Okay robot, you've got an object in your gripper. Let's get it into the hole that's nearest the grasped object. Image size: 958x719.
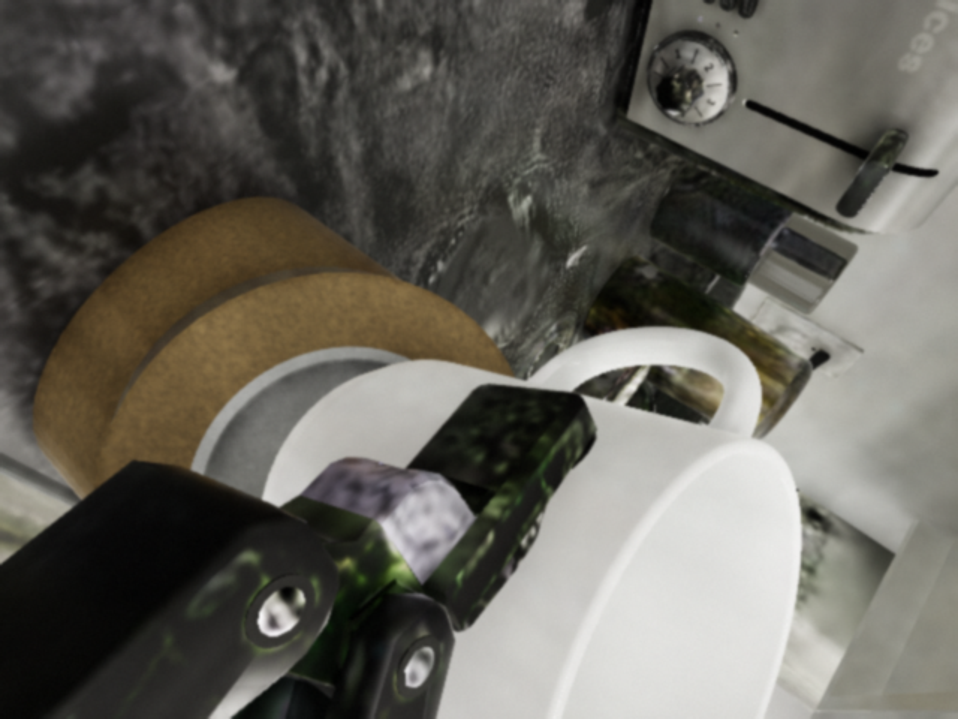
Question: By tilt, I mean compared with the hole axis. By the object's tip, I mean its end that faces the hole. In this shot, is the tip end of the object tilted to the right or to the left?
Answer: It's tilted to the left.
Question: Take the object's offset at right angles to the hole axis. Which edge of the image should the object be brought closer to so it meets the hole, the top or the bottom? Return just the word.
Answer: bottom
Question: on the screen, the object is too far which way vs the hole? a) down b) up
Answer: b
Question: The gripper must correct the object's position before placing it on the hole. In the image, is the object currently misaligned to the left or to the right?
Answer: To the right
